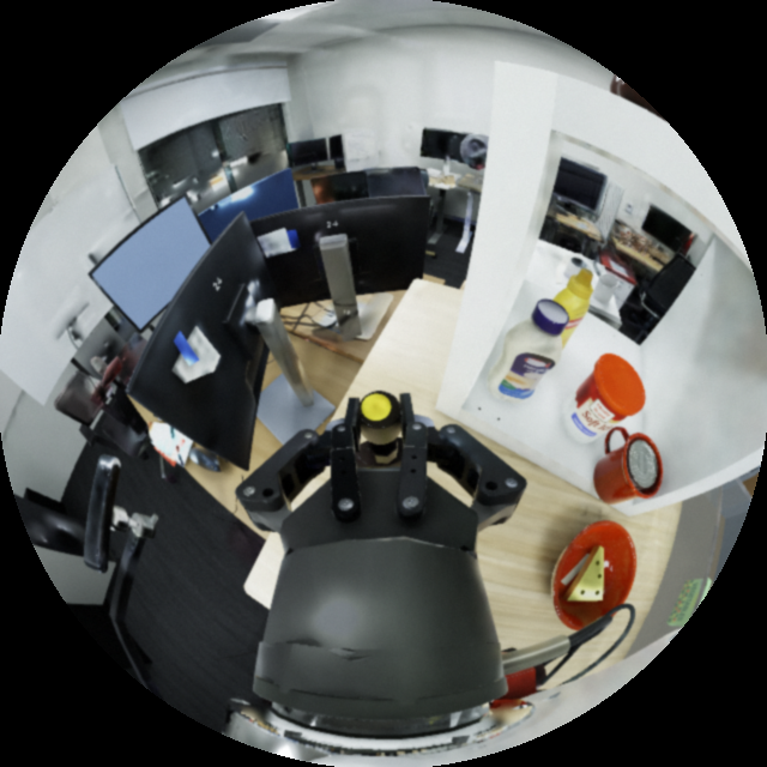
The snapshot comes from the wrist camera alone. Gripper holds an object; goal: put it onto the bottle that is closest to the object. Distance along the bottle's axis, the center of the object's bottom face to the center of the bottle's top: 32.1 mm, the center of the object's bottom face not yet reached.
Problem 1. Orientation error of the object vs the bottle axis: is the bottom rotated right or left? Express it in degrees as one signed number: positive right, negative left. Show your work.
Bottom at (380, 424)
20 mm back along its center line: (379, 412)
If it were straight, that would be at (379, 412)
The difference has a component of 0.3 px right
At about 1.48 px/mm, that's 0.3 / 1.48 = 0.2 mm
Its back end leans asin(0.2 / 20) = 1° that way, so its bottom points left
=> -1
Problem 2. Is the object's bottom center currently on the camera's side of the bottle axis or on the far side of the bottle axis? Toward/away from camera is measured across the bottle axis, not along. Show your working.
Bottom at (380, 424), bottle at (382, 442)
Gap along the axis ≈ 32.1 mm
Pushed straight on, it lands at (382, 438)
Its miss has a component of 3.5 px away from the camera
Scale that way ≈ 1.1 px/mm
Offset = 3.5 / 1.1 = 3.2 mm
=> far side
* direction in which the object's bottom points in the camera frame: [0.03, 0.52, 0.85]
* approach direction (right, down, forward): [0.04, 0.53, 0.85]
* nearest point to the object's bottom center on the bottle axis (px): (380, 428)
